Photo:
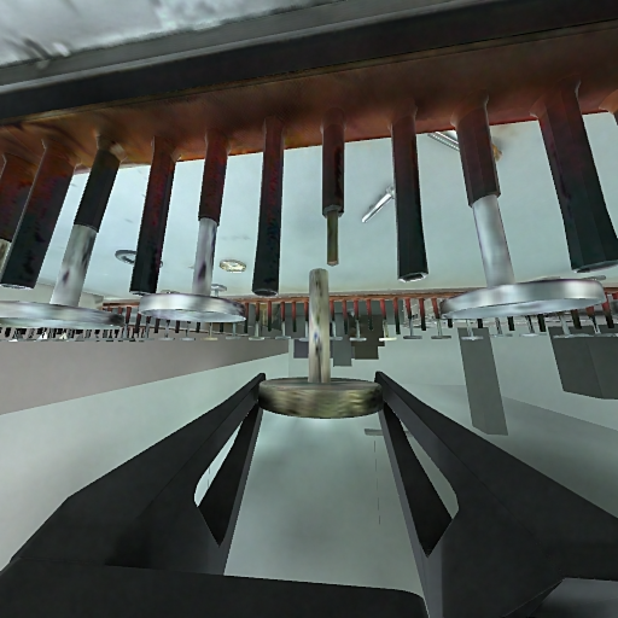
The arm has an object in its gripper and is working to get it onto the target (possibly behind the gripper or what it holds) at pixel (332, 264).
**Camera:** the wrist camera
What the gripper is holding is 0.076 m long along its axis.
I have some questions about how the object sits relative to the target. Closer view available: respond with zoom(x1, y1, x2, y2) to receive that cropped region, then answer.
zoom(260, 190, 390, 320)
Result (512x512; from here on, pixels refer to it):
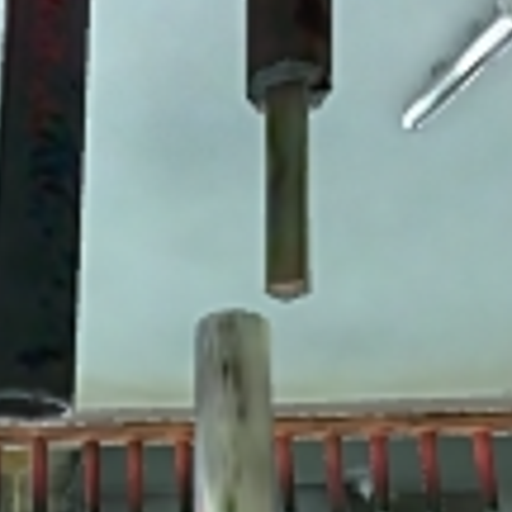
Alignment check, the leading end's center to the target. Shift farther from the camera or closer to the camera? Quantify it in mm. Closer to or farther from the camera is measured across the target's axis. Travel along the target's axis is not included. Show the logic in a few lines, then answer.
Leading end at (233, 327), target at (287, 293)
Gap along the axis ≈ 8.3 mm
Pushed straight on, it lands at (232, 281)
Its miss has a component of 15.2 px closer to the camera
Scale that way ≈ 2.51 px/mm
Offset = 15.2 / 2.51 = 6.1 mm
Answer: Farther, 6.1 mm
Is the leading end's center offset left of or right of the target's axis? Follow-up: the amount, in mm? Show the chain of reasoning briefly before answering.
Leading end at (233, 327), target at (287, 293)
Gap along the axis ≈ 8.3 mm
Pushed straight on, it lands at (232, 281)
Its miss has a component of 54.6 px left
Scale that way ≈ 5.84 px/mm
Offset = 54.6 / 5.84 = 9.3 mm
Answer: Left, 9.3 mm
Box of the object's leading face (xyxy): [196, 309, 270, 343]
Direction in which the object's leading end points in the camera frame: [0.01, -0.96, 0.27]
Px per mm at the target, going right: 5.7
